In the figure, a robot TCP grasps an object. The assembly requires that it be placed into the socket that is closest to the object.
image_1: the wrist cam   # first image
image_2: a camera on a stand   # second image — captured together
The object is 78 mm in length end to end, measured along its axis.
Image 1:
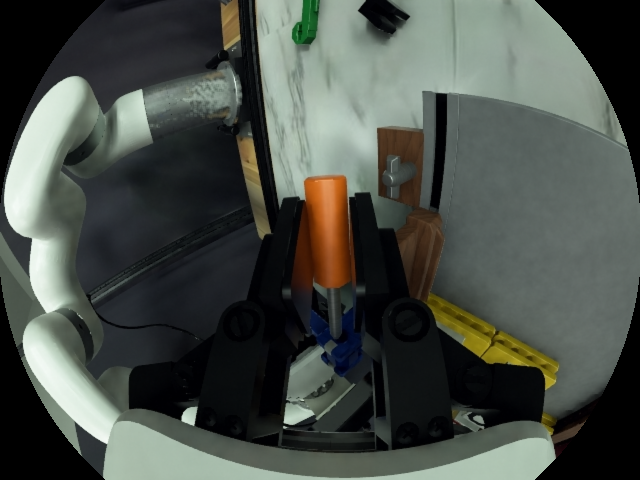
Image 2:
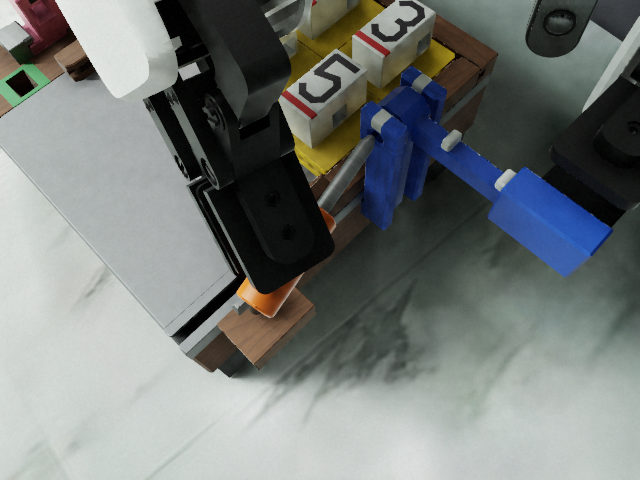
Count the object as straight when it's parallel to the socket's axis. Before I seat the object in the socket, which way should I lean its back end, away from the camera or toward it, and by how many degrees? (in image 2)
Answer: Toward the camera, by 5 degrees.
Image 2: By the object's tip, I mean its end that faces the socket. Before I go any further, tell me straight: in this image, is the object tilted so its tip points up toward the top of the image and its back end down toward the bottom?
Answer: Yes
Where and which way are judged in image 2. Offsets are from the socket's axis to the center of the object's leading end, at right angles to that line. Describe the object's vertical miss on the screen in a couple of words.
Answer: Too far up
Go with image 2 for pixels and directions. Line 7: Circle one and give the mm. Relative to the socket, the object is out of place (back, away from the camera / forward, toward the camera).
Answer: Forward, toward the camera, 3 mm
